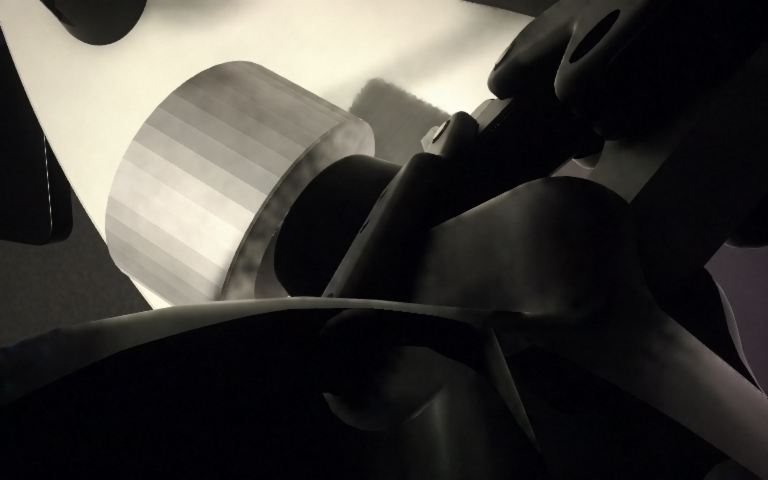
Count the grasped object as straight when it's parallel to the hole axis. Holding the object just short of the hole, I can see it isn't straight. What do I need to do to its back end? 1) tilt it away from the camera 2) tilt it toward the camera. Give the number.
1
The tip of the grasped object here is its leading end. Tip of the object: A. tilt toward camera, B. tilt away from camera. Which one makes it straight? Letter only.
A
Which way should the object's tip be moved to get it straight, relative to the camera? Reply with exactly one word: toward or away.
toward
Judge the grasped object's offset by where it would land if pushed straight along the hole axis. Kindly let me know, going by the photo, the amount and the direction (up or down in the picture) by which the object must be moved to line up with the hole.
Down, 7.5 mm
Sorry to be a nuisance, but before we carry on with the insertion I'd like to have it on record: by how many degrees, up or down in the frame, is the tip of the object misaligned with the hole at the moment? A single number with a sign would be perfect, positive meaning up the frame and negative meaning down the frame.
+3°
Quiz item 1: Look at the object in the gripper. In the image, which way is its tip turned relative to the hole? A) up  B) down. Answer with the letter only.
A
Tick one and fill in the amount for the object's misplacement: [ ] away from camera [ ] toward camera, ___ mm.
Toward camera, 19.5 mm
